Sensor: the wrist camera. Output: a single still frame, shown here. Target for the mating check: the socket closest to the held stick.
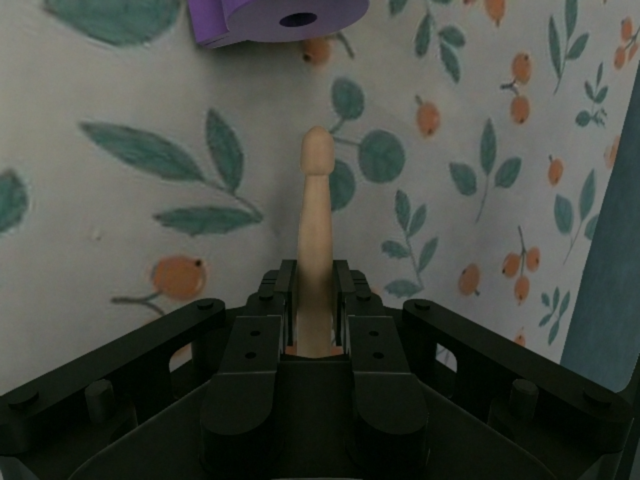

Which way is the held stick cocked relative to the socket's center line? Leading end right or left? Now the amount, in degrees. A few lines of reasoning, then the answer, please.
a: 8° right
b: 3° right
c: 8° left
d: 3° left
Leading end at (317, 125)
50 mm back along its center line: (317, 248)
If it were straight, that would be at (334, 247)
The difference has a component of 17.0 px left
At about 2.35 px/mm, that's 17.0 / 2.35 = 7.2 mm
Its back end leans asin(7.2 / 50) = 8° that way, so its leading end points right
Final answer: a
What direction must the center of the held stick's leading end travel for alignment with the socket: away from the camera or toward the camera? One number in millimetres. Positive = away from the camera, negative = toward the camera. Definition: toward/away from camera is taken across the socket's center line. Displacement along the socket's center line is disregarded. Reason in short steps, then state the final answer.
Leading end at (317, 125), socket at (298, 20)
Gap along the axis ≈ 40.4 mm
Pushed straight in, it lands at (302, 9)
Its miss has a component of 9.9 px toward the camera
Scale that way ≈ 0.95 px/mm
Offset = 9.9 / 0.95 = 10.4 mm
Final answer: +10.4
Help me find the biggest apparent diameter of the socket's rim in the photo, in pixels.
39 px
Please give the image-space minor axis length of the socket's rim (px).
13 px
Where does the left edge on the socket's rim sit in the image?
(279, 23)
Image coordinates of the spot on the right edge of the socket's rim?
(317, 17)
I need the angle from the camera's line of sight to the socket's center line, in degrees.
73°
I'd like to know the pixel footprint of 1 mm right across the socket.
2.6
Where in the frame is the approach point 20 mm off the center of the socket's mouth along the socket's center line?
(306, 75)
